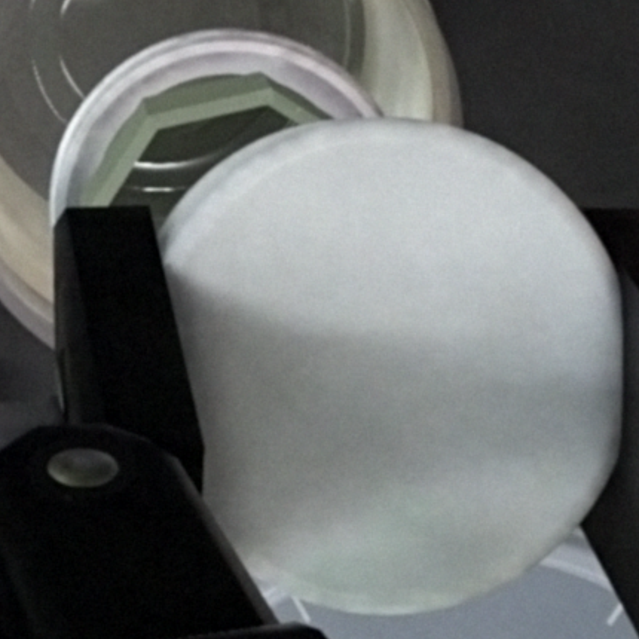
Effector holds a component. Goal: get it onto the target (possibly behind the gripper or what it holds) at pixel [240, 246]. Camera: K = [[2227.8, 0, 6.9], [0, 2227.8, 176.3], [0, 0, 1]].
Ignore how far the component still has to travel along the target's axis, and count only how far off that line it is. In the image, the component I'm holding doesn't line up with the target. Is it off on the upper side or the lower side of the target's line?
upper
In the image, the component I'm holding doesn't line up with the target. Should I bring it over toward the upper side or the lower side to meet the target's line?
lower
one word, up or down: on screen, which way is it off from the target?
up
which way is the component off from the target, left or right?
right
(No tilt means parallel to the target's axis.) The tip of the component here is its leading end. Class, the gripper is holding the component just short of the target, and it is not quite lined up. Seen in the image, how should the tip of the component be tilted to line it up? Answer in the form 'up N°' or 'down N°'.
up 12°
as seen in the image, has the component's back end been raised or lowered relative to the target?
it's been raised.
